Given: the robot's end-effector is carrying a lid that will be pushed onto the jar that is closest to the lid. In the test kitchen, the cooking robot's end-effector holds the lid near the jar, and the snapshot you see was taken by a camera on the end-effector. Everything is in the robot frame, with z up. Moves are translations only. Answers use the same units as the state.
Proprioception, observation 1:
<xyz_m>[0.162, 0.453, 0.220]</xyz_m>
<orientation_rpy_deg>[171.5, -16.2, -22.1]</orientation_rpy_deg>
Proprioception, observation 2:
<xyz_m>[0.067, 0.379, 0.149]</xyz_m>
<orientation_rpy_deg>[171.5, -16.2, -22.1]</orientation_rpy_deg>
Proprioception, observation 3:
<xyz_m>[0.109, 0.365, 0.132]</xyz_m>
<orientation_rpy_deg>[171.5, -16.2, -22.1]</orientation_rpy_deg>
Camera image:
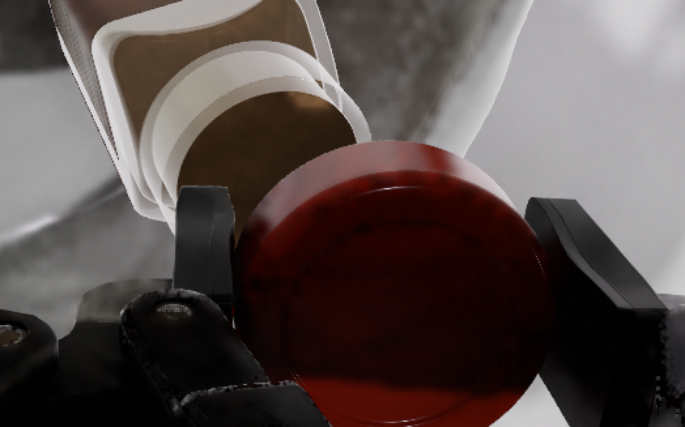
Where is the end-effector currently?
[0.109, 0.365, 0.132]
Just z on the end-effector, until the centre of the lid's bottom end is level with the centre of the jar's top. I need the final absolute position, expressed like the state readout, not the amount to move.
[0.109, 0.365, 0.100]
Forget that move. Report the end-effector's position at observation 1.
[0.162, 0.453, 0.220]
